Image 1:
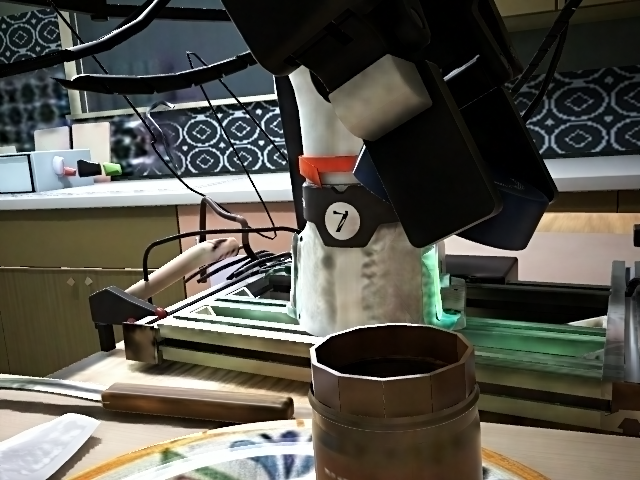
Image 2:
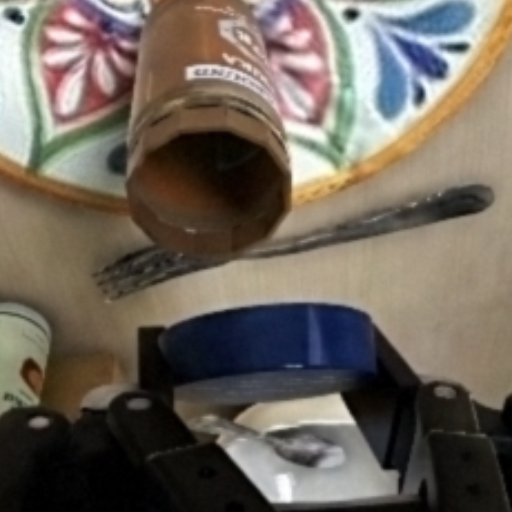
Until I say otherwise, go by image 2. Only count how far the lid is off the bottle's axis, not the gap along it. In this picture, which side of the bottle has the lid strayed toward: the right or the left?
It has strayed toward the right.
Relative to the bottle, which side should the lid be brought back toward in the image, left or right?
Left
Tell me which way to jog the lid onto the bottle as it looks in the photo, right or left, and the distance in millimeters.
Left, 12 millimeters
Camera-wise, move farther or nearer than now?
Nearer
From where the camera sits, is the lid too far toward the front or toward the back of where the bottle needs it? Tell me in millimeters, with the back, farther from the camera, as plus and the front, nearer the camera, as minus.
+12 mm
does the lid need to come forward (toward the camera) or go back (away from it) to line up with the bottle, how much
forward, 12 mm
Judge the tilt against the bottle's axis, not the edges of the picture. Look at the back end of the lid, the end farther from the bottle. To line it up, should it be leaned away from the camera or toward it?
Toward it
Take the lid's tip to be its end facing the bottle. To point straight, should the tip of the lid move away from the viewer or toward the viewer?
away
